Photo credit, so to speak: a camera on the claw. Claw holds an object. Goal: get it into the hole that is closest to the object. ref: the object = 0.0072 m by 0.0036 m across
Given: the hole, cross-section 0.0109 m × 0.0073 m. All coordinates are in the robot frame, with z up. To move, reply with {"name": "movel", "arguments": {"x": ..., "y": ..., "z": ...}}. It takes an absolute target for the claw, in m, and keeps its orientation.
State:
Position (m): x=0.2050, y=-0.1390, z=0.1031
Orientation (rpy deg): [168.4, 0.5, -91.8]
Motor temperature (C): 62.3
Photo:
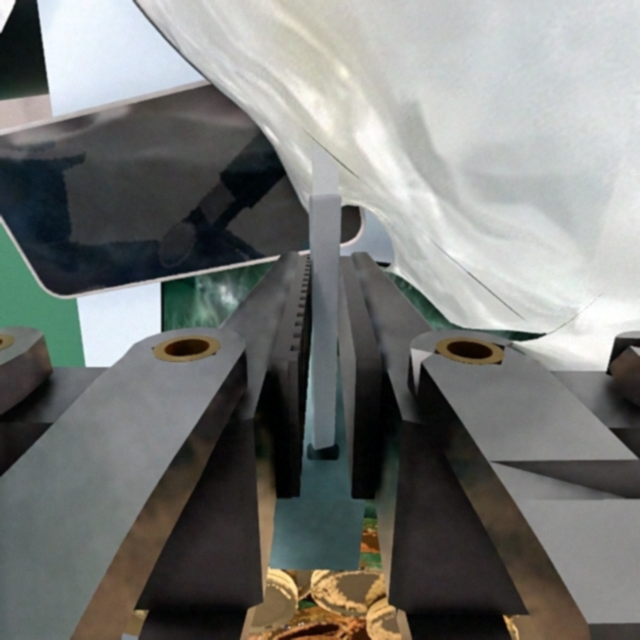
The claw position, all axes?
x=0.2050, y=-0.1390, z=0.1031
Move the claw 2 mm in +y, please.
{"name": "movel", "arguments": {"x": 0.2050, "y": -0.1370, "z": 0.1031}}
